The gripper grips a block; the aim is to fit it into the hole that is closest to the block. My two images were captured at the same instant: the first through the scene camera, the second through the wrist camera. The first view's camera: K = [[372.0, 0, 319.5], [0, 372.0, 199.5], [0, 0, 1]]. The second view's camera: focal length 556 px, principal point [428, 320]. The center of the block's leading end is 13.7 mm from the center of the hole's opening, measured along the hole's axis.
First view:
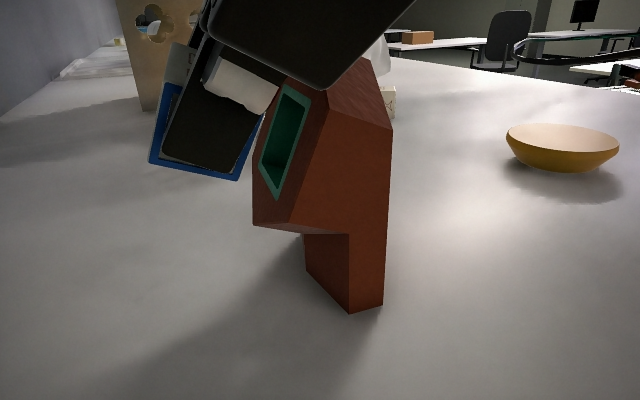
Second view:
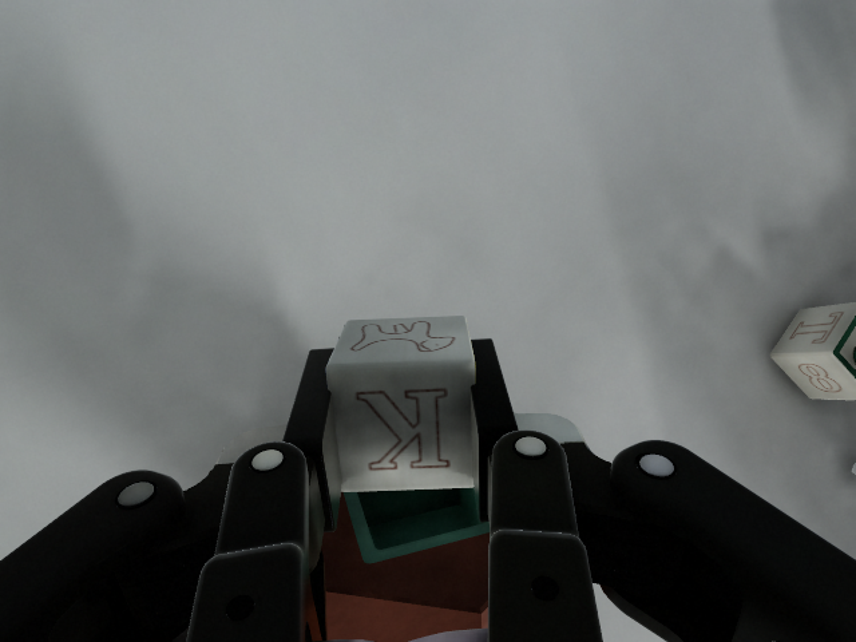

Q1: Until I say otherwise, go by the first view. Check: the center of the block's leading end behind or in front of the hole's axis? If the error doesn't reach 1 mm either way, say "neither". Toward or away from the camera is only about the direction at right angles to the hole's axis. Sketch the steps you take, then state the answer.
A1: The first view: leading end at [248, 125], hole at [280, 138]
The second view: leading end at [410, 454], hole at [422, 494]
Let g be the gap along the axis, d the offset away from the first view's camera, and s the offset downward in the first view
s ≈ -1.3 mm
In the first view it looks 12.1 mm out along the axis: 0.95 g + 0.3 d = 12.1
In the second view it looks -2.4 mm across the axis (right is positive): 0.9 d - 0.44 s = -2.4
Solving: g = 13.8 mm, d = -3.3 mm
Final answer: in front

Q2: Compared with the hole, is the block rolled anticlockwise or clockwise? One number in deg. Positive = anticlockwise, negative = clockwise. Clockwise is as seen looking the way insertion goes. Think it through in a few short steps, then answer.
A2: Across its leading end, its midline runs from [236, 158] to [262, 88]
Matched to the hole, that would run from [237, 164] to [260, 84]
So it's rolled about 18° clockwise
Final answer: -18

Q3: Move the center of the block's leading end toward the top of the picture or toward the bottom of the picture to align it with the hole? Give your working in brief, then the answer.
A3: Leading end at [248, 125], hole at [280, 138]
Gap along the axis ≈ 13.7 mm
Pushed straight in, it lands at [284, 135]
Its miss has a component of 3.5 px toward the top of the picture
Scale that way ≈ 2.66 px/mm
Offset = 3.5 / 2.66 = 1.3 mm
Final answer: down

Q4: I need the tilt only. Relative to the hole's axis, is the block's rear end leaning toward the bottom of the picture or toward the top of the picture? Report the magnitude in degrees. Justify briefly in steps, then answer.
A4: Leading end at [248, 125]
30 mm back along its center line: [159, 100]
If it were straight, that would be at [159, 100]
The difference has a component of 0.8 px toward the bottom of the picture
At about 3.12 px/mm, that's 0.8 / 3.12 = 0.3 mm
Its rear end leans asin(0.3 / 30) = 1° that way, so its leading end points toward the top of the picture
Final answer: down, 1°

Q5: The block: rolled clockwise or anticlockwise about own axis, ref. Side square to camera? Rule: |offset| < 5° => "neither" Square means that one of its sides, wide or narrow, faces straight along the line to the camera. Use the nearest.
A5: clockwise

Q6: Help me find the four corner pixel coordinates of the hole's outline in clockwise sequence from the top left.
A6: [283, 92], [305, 108], [277, 190], [261, 162]

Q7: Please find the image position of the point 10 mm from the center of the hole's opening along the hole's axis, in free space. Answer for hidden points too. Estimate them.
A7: [255, 131]

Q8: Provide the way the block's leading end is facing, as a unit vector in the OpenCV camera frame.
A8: [0.89, 0.18, 0.43]

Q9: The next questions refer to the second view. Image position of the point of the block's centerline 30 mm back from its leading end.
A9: [403, 337]

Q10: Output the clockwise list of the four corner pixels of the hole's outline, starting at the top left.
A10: [351, 474], [458, 451], [504, 518], [376, 551]

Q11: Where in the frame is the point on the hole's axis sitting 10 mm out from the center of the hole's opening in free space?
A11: [420, 460]

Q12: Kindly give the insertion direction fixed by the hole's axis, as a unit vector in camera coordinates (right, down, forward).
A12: [0.04, 0.94, 0.33]

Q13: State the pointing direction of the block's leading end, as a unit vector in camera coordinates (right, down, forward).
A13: [0.04, 0.95, 0.32]

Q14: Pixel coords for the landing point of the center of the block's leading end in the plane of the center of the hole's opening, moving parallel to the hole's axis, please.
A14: [413, 502]
